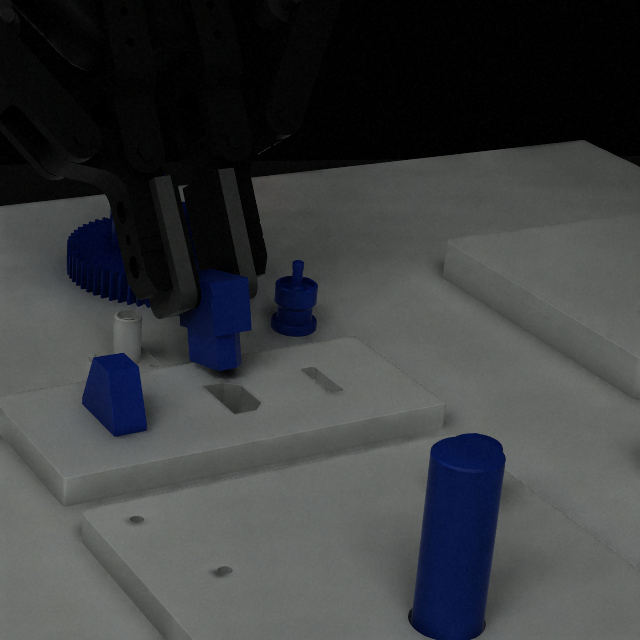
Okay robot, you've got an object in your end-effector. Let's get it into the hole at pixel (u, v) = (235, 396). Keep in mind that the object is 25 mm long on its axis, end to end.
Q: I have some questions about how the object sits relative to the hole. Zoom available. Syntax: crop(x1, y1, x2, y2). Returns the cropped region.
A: crop(90, 220, 330, 460)
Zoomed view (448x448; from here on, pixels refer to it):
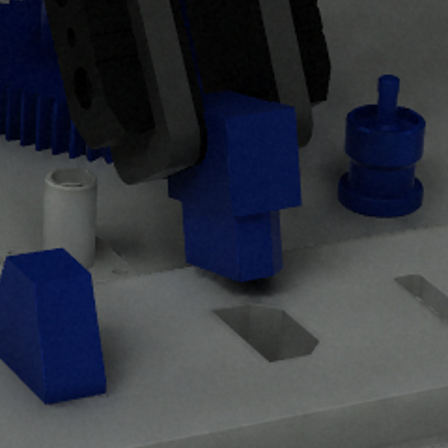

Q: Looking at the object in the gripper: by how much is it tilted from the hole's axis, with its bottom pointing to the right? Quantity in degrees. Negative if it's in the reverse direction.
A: 7

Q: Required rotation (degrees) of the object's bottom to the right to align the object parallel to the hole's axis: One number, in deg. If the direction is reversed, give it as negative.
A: -7

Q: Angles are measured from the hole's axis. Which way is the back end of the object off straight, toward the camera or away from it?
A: Away from the camera, by 12°.

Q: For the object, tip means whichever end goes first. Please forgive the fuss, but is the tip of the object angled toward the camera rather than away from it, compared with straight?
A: Yes

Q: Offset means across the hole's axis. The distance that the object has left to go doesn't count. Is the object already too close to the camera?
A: No

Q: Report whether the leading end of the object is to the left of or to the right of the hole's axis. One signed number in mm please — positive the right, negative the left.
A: -5.3

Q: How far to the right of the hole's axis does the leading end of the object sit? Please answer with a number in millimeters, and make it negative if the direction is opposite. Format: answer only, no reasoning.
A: -5.3
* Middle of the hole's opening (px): (270, 329)
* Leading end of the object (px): (239, 267)
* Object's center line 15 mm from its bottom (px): (232, 171)
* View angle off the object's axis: 77°
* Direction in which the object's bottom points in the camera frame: [0.06, 0.98, 0.20]
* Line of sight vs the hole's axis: 64°
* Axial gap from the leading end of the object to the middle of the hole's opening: 2.6 mm
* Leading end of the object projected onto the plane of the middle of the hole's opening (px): (238, 282)
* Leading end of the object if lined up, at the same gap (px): (271, 314)
